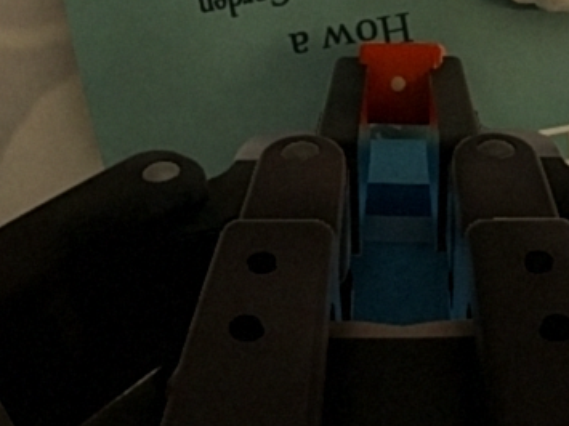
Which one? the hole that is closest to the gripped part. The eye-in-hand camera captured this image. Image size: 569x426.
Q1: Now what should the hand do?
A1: Tilt the gripped part's rear end 7° toward the viewer, pivoting on its leading end. Turn it 7° anticlockwise, as seen from its rear end. Then push it straight in.
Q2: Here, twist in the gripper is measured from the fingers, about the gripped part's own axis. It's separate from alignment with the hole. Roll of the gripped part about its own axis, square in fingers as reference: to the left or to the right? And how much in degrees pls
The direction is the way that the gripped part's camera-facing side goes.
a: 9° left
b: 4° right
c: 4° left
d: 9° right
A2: a
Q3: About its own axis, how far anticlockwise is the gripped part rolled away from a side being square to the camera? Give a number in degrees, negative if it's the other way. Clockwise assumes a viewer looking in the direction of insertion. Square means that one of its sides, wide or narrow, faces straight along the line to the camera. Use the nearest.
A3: -8
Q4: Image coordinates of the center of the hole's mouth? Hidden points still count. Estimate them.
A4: (403,198)
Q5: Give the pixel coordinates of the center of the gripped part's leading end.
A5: (403,122)
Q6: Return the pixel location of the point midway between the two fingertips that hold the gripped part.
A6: (398,103)
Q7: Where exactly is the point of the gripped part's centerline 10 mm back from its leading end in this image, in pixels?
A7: (404,71)
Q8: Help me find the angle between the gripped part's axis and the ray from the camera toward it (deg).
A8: 85
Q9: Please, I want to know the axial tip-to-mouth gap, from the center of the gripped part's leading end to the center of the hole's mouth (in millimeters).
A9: 15.7
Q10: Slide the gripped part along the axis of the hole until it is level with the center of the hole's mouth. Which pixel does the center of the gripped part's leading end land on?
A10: (401,198)
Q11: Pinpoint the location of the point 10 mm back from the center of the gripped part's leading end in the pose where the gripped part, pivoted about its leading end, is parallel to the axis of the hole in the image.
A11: (404,72)
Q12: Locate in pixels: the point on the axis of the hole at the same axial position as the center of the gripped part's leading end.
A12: (405,122)
